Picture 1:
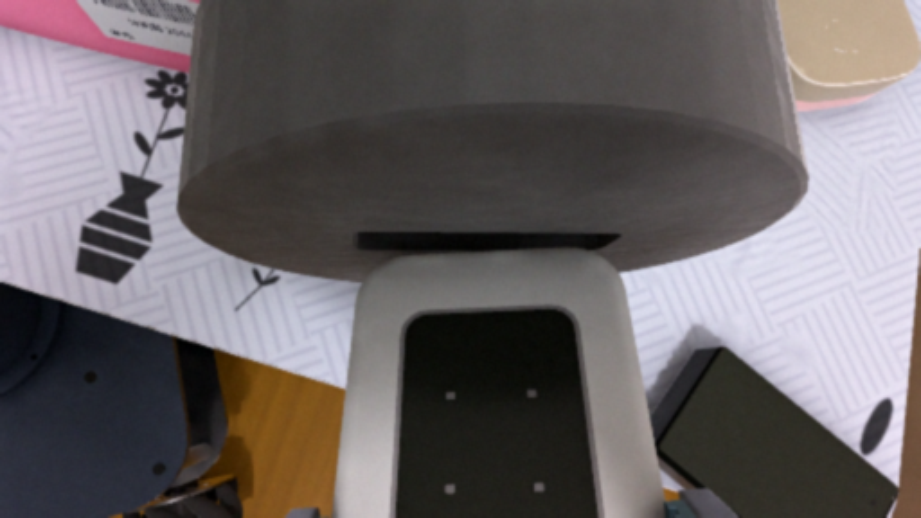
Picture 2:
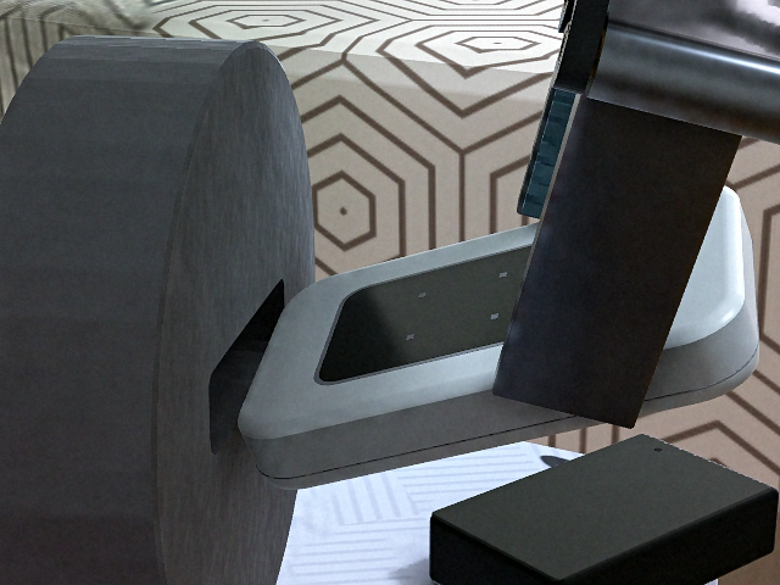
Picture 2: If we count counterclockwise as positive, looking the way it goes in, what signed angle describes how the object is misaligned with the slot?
11°

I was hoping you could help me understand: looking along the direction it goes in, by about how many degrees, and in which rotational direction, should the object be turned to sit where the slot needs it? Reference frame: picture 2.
11° clockwise

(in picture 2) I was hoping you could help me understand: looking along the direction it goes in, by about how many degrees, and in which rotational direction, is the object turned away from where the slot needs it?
11° counterclockwise

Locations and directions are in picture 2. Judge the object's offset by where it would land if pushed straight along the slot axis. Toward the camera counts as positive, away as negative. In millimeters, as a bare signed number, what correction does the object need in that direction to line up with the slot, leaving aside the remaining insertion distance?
3.3

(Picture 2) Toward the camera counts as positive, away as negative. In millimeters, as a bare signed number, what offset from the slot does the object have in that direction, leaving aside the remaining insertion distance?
-3.3

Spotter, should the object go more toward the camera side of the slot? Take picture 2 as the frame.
Yes

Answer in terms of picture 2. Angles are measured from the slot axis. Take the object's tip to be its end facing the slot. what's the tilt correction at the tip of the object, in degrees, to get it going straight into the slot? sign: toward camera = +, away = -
+11°

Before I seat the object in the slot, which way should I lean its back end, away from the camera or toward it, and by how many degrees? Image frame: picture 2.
Away from the camera, by 11 degrees.

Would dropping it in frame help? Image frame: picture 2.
No

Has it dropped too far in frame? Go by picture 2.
Yes

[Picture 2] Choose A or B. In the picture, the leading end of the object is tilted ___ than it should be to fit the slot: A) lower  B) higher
A

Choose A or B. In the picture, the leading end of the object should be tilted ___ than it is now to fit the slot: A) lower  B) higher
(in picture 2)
B

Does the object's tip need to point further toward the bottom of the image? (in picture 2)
No
